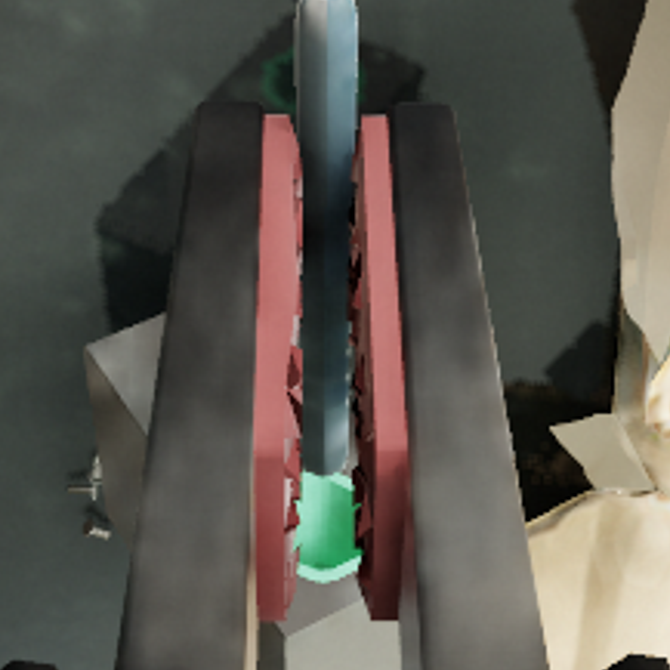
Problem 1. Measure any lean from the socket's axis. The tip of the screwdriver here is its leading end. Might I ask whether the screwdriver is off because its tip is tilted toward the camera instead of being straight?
Yes

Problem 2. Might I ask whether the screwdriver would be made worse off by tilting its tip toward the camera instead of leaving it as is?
Yes

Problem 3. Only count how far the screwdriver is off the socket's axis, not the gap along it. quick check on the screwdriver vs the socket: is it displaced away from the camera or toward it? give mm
away from the camera, 2 mm

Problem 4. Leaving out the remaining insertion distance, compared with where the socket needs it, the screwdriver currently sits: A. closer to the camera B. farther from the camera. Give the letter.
B
